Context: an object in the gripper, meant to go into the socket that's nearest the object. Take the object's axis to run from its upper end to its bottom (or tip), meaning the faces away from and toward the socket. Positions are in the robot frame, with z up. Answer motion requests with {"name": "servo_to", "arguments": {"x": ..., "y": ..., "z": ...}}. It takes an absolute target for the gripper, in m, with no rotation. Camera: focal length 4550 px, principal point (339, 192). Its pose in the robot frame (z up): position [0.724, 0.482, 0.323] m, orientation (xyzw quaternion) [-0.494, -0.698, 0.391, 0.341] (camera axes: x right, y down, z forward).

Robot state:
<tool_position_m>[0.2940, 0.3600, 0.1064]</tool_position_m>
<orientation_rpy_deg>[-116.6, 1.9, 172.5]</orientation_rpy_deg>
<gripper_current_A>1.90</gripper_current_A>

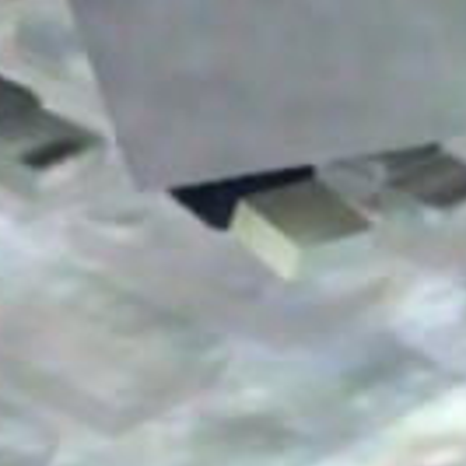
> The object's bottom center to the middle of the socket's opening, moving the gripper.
{"name": "servo_to", "arguments": {"x": 0.2866, "y": 0.3574, "z": 0.0983}}
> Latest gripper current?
1.90 A
